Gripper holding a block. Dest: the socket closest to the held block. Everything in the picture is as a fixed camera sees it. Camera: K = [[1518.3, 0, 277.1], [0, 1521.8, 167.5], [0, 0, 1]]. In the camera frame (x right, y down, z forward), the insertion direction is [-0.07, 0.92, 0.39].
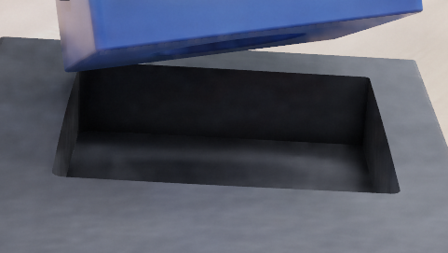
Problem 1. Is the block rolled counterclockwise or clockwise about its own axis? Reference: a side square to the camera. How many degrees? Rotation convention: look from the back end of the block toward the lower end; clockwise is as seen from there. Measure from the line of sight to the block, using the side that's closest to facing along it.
counterclockwise, 12°

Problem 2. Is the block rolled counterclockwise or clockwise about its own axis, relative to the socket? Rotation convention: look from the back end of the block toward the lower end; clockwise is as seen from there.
counterclockwise

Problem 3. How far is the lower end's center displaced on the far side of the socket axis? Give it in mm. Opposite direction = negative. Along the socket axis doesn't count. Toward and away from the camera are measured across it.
0.7

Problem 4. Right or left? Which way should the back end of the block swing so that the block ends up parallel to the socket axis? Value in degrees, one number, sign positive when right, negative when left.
11

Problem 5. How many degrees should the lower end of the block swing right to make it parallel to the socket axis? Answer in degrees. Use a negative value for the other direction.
-11

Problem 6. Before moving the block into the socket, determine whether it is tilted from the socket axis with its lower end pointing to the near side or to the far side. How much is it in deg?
near side, 21°
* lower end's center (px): (230, 44)
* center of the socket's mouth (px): (225, 121)
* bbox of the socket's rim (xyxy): [48, 60, 402, 194]
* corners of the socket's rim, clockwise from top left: (78, 60), (369, 77), (402, 194), (48, 176)
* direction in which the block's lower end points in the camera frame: [0.14, 0.99, 0.03]
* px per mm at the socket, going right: 4.0
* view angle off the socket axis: 69°
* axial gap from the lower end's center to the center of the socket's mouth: 19.9 mm
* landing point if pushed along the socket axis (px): (226, 120)
